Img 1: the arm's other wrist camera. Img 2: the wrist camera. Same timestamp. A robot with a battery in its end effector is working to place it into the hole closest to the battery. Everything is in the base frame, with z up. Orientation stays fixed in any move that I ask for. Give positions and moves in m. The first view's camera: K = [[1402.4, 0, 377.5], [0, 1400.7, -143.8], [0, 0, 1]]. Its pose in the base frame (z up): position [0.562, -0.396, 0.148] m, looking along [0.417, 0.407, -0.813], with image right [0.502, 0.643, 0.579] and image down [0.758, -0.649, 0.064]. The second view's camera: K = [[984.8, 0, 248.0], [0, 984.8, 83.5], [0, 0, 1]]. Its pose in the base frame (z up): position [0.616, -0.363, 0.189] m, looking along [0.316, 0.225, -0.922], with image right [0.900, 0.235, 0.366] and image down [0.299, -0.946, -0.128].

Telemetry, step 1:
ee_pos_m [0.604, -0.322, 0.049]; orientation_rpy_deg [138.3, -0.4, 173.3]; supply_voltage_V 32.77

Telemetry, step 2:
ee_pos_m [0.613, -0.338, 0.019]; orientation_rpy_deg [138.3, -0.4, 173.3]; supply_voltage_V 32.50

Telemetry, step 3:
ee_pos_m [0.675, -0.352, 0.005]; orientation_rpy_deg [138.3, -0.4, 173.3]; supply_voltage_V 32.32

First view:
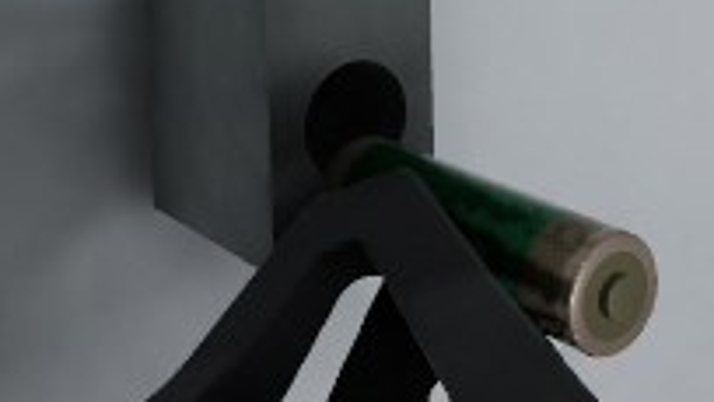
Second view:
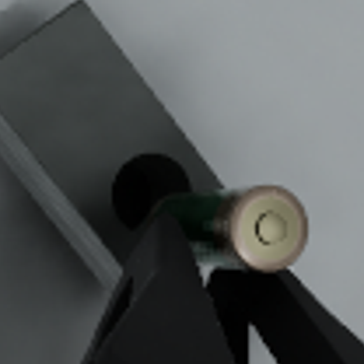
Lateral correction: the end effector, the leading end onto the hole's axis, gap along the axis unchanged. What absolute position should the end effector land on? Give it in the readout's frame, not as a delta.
[0.668, -0.347, 0.005]

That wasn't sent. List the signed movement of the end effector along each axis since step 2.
[0.062, -0.014, -0.014]

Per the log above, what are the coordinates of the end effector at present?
[0.675, -0.352, 0.005]
